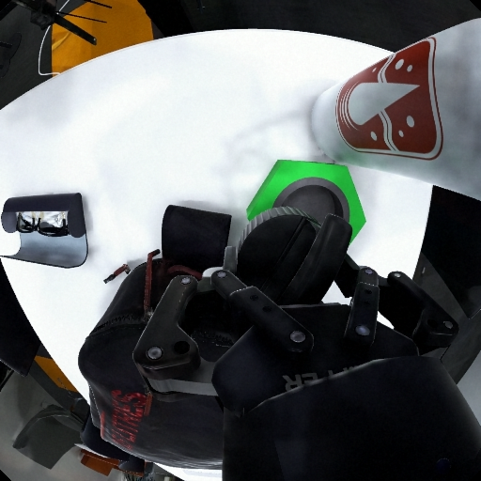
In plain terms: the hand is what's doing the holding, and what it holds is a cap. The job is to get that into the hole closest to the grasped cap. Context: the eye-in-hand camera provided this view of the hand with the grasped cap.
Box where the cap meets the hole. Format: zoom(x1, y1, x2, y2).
zoom(170, 130, 390, 350)
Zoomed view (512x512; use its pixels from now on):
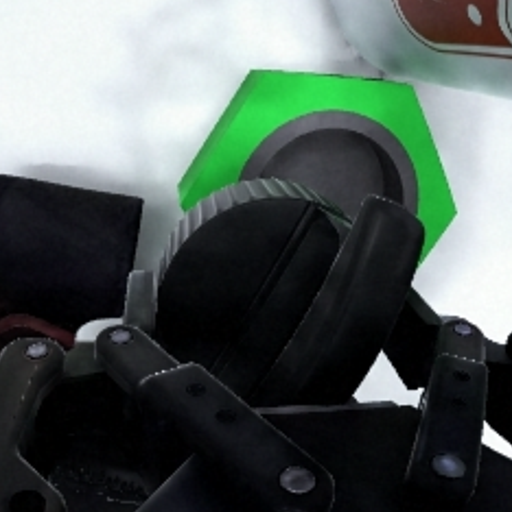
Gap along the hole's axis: 52.8 mm

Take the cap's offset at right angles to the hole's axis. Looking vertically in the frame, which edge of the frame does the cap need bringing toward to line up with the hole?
The top edge

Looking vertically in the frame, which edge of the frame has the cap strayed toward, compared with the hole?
The bottom edge
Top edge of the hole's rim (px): (337, 128)
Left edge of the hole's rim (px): (251, 207)
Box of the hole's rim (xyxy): [251, 128, 403, 281]
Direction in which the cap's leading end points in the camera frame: [0.00, -0.39, 0.92]
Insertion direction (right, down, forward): [0.00, -0.38, 0.93]
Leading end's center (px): (261, 276)
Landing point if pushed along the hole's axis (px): (240, 225)
